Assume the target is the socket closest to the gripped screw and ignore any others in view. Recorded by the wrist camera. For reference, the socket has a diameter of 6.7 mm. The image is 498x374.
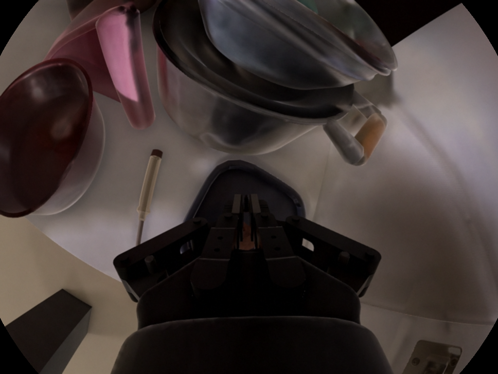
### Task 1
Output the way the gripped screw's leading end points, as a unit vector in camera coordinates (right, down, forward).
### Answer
[0.01, 0.99, 0.15]
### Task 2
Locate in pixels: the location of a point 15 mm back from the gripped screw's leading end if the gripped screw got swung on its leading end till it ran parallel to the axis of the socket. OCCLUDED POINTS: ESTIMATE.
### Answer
(246, 195)
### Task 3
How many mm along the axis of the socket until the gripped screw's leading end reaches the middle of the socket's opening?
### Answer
16 mm
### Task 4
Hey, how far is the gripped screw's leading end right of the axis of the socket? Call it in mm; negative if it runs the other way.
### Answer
3
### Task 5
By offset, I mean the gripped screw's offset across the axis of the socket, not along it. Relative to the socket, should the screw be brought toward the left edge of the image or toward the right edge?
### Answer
It should be brought toward the left edge.
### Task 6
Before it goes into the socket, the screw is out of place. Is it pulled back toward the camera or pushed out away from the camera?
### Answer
Pushed out
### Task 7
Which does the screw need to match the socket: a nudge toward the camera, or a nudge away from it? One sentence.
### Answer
It needs a nudge toward the camera.
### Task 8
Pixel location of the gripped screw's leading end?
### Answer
(246, 211)
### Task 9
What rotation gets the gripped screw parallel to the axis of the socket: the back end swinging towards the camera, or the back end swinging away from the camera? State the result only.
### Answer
towards
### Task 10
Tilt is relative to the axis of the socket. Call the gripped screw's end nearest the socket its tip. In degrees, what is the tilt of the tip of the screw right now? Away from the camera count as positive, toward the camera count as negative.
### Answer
-15°
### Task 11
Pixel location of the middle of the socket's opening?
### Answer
(242, 229)
